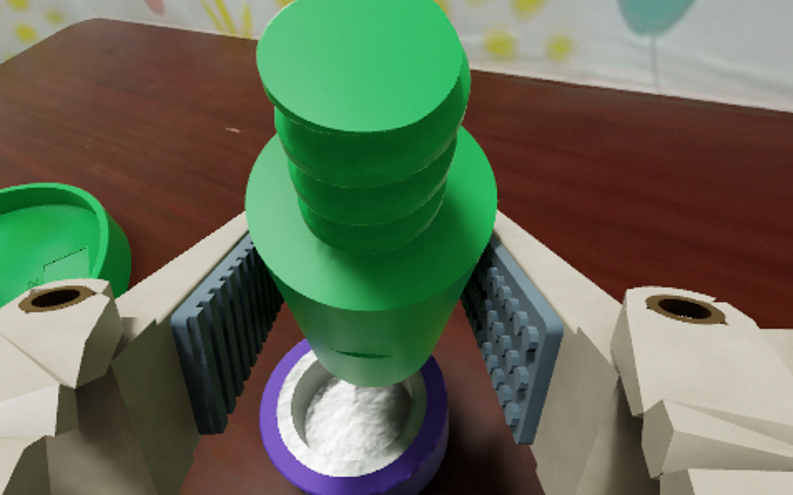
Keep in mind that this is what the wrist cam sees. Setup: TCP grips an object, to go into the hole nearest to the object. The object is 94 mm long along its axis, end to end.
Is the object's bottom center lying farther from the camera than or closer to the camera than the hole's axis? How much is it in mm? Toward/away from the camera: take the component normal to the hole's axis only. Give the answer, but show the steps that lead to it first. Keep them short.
Bottom at (372, 322), hole at (350, 398)
Gap along the axis ≈ 26.0 mm
Pushed straight in, it lands at (383, 362)
Its miss has a component of 22.9 px farther from the camera
Scale that way ≈ 2.43 px/mm
Offset = 22.9 / 2.43 = 9.4 mm
=> 9.4 mm farther
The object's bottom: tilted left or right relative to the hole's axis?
left
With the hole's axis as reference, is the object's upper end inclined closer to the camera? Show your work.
Bottom at (372, 322)
50 mm back along its center line: (370, 244)
If it were straight, that would be at (336, 194)
The difference has a component of 48.6 px closer to the camera
At about 3.12 px/mm, that's 48.6 / 3.12 = 15.6 mm
Its upper end leans asin(15.6 / 50) = 18° that way, so its bottom points farther from the camera
=> yes
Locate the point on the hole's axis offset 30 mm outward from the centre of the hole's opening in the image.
(329, 356)
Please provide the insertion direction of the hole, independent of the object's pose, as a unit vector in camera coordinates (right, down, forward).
[0.18, 0.55, 0.82]
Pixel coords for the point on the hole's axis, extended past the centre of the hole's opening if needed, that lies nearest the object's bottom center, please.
(332, 363)
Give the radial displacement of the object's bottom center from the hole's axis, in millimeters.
18.6
